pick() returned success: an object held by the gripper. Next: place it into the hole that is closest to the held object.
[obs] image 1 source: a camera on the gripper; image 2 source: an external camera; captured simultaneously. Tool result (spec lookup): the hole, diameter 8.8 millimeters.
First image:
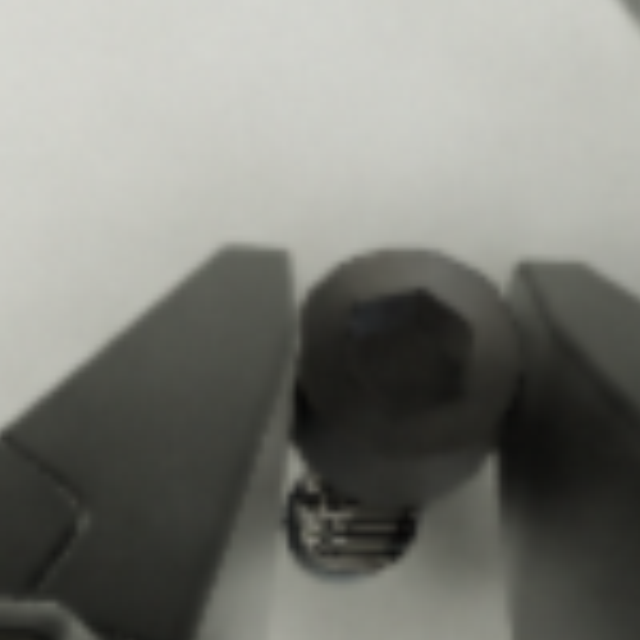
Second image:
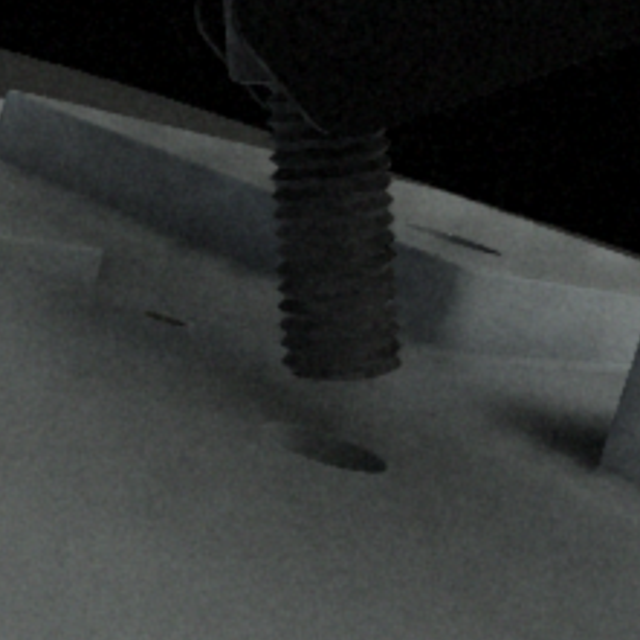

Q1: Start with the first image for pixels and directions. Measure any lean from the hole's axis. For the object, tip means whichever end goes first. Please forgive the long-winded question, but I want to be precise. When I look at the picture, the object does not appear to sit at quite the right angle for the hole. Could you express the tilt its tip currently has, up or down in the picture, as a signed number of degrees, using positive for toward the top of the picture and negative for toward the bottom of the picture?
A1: -21°
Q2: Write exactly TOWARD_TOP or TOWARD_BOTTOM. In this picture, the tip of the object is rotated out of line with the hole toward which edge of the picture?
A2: TOWARD_BOTTOM
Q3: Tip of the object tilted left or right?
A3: Left
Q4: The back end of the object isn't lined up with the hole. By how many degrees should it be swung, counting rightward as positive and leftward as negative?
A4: -2°
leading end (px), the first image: (356, 516)
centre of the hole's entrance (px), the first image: (348, 520)
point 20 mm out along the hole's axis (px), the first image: (371, 532)
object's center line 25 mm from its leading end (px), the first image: (402, 370)
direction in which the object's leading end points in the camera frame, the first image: [0.01, 0.57, 0.82]
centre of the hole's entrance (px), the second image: (324, 445)
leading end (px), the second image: (341, 365)
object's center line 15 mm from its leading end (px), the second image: (329, 150)
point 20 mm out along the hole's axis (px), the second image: (411, 171)
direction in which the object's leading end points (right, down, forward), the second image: [0.05, 0.98, 0.17]
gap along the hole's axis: 6 mm
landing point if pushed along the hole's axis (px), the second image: (317, 443)
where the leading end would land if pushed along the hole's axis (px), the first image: (350, 513)
